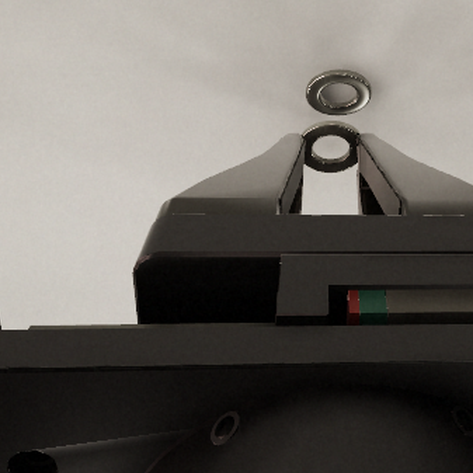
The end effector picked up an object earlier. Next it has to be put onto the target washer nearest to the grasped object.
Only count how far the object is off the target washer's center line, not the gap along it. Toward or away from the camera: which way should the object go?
Toward the camera

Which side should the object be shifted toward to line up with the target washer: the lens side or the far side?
the lens side

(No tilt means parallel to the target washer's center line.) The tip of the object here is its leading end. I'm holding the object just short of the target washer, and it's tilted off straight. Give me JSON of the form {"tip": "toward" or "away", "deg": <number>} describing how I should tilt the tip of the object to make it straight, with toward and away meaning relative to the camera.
{"tip": "toward", "deg": 11}

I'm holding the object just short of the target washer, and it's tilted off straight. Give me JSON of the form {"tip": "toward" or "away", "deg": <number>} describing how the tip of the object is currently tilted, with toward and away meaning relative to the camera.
{"tip": "away", "deg": 11}

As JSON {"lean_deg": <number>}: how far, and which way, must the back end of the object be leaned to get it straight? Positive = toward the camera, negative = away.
{"lean_deg": -11}

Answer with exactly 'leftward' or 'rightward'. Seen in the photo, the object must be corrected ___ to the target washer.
rightward

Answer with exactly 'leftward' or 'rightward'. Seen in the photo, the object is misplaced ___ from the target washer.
leftward
